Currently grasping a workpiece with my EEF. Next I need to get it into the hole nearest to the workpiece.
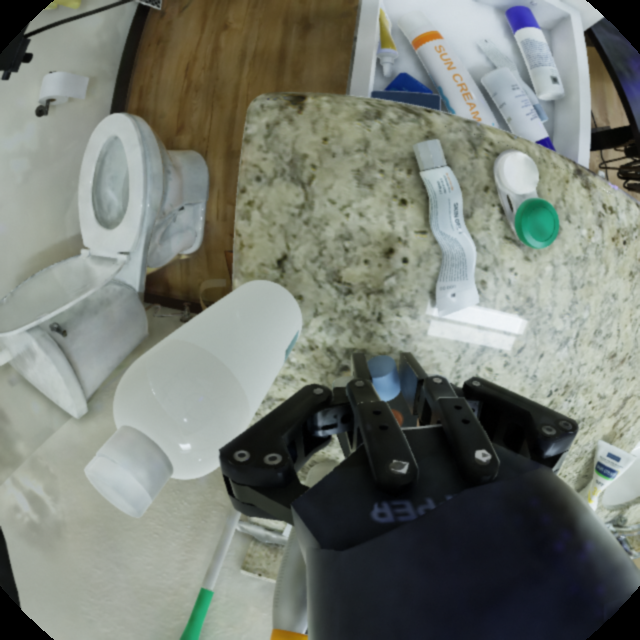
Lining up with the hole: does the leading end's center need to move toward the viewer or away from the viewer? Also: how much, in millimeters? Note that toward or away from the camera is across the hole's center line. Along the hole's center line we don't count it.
Toward, 10.3 mm

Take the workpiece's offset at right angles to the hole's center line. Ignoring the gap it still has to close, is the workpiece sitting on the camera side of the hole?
No

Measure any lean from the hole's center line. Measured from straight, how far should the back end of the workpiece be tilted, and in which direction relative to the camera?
9°, away from the camera

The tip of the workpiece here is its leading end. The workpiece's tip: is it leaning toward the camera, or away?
away

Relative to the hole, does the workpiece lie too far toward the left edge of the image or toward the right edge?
It lies too far toward the right edge.

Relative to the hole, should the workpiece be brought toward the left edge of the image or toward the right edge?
It should be brought toward the left edge.
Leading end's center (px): [384, 389]
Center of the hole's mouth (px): [384, 421]
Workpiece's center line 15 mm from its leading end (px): [380, 371]
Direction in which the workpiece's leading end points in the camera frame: [0.32, 0.83, 0.46]

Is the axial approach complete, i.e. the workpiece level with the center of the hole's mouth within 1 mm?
No
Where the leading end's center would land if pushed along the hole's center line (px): [389, 409]
